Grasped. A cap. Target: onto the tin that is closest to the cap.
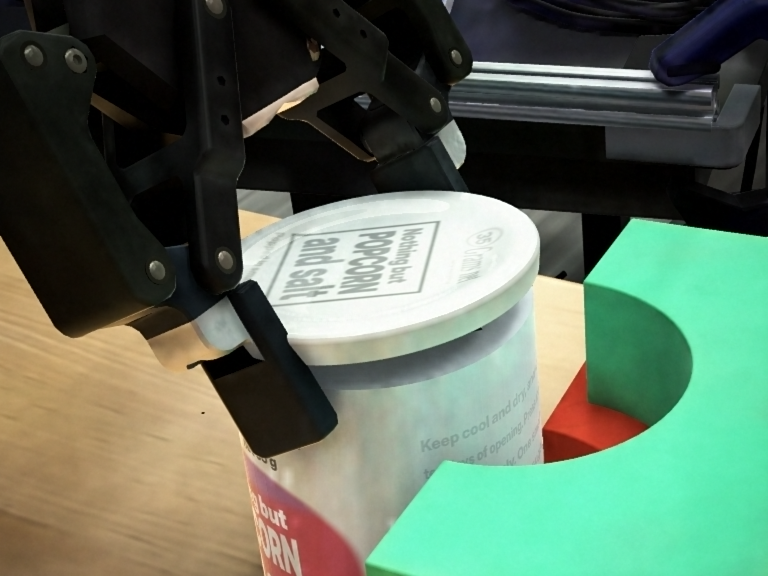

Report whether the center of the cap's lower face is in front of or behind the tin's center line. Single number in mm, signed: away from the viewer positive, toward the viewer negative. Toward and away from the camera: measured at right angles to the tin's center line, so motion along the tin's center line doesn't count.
-3

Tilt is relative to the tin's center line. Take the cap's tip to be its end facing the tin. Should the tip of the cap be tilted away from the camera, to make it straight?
Yes

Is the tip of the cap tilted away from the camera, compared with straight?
No

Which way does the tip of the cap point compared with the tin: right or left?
Right
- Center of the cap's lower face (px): x=372, y=285
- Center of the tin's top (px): x=375, y=300
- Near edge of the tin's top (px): x=386, y=386
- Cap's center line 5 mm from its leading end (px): x=369, y=265
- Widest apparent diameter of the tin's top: 315 px
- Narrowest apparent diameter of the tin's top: 159 px
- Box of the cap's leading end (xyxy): [207, 217, 538, 366]
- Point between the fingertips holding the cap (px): x=412, y=391
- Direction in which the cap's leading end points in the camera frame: [0.17, 0.90, 0.41]
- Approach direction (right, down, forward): [0.10, 0.86, 0.50]
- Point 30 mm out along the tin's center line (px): x=362, y=186
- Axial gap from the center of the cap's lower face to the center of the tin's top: 6 mm
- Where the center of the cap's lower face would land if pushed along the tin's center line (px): x=375, y=307
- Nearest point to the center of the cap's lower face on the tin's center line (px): x=373, y=278
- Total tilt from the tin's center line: 7°
